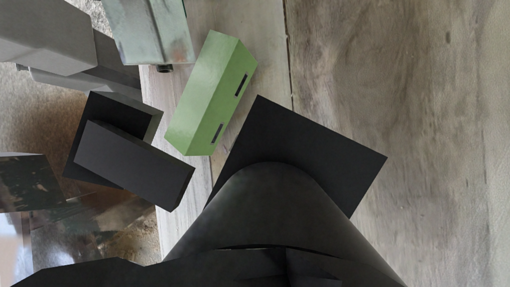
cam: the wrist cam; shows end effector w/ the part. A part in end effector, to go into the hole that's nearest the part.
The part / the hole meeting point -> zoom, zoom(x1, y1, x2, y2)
zoom(170, 90, 270, 190)
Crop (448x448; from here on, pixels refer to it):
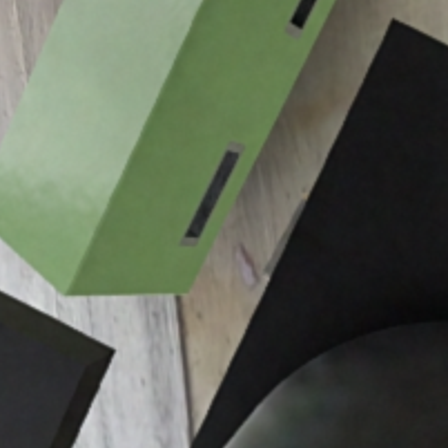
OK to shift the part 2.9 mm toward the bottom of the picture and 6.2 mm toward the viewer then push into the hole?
No. That move goes the wrong way. Move the part 2.9 mm toward the bottom of the picture and 6.2 mm away from the viewer. Then push it straight in.
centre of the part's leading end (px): (285, 234)
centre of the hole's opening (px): (212, 195)
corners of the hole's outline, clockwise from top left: (226, 150), (240, 153), (198, 238), (184, 236)
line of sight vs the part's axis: 60.8°
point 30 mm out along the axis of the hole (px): (280, 243)
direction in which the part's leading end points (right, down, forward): [-0.77, -0.51, 0.38]
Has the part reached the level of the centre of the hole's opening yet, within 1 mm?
no
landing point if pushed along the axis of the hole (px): (207, 180)
